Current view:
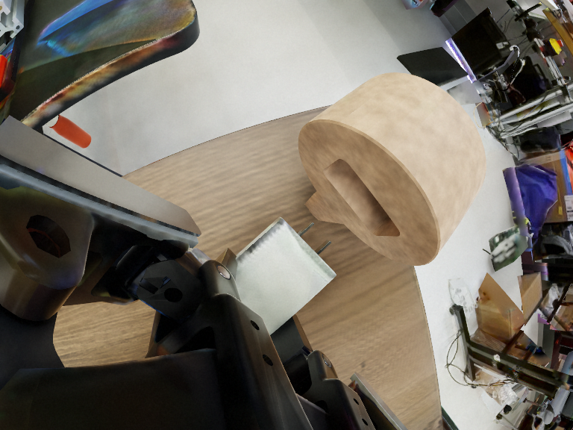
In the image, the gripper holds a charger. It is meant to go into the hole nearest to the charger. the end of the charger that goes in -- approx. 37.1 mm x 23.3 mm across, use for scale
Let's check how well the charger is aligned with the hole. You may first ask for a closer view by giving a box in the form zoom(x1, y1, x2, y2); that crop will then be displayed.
zoom(200, 80, 480, 360)
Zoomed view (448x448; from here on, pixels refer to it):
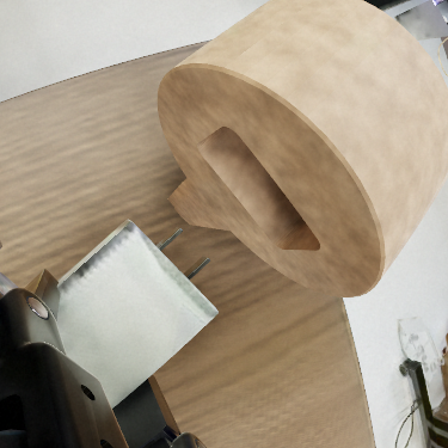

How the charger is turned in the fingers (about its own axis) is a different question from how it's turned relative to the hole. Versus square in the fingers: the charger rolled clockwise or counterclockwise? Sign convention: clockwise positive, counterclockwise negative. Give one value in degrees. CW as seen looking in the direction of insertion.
-6.6

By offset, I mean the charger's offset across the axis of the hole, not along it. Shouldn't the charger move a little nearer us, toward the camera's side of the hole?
Yes

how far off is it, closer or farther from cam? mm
farther, 25.3 mm

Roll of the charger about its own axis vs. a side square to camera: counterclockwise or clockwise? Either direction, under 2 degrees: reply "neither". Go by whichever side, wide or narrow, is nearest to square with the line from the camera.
clockwise

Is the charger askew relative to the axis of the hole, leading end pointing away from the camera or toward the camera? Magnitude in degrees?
toward, 5.7 degrees

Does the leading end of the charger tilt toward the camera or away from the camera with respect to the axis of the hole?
toward
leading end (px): [194, 243]
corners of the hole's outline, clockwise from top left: [193, 146], [227, 122], [325, 250], [276, 249]
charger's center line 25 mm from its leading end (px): [132, 300]
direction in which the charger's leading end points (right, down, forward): [0.74, -0.67, 0.07]
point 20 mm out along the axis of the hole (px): [200, 248]
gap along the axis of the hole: 14.5 mm
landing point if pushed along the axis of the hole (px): [227, 211]
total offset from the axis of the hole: 25.4 mm
